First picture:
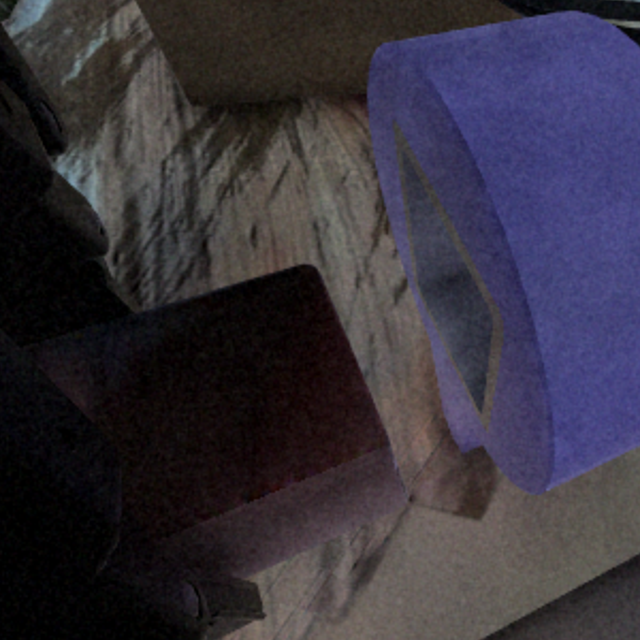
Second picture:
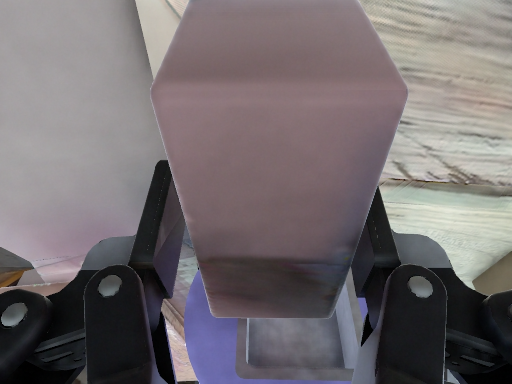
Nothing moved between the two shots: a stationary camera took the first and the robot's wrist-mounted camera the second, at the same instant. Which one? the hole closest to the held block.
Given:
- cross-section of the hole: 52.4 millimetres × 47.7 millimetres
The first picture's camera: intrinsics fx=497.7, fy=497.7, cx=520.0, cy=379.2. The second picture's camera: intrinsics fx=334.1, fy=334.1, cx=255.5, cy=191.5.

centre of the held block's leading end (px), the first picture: (369, 395)
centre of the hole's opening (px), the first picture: (446, 297)
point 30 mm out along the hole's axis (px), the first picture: (325, 338)
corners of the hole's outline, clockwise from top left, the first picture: (400, 143), (494, 316), (482, 417), (418, 286)
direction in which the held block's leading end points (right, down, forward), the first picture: [0.89, -0.36, 0.29]
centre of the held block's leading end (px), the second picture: (270, 261)
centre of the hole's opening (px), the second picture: (298, 306)
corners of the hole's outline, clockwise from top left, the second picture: (248, 257), (341, 258), (362, 368), (245, 367)
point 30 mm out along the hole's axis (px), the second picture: (305, 273)
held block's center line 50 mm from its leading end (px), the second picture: (273, 178)
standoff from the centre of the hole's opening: 26 mm
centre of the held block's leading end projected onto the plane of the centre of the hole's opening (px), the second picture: (268, 290)
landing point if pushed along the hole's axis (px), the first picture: (468, 357)
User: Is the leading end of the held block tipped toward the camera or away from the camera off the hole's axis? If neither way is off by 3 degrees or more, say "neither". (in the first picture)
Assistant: neither
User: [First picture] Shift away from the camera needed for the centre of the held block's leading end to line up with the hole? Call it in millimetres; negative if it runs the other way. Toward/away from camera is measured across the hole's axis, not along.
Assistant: 0
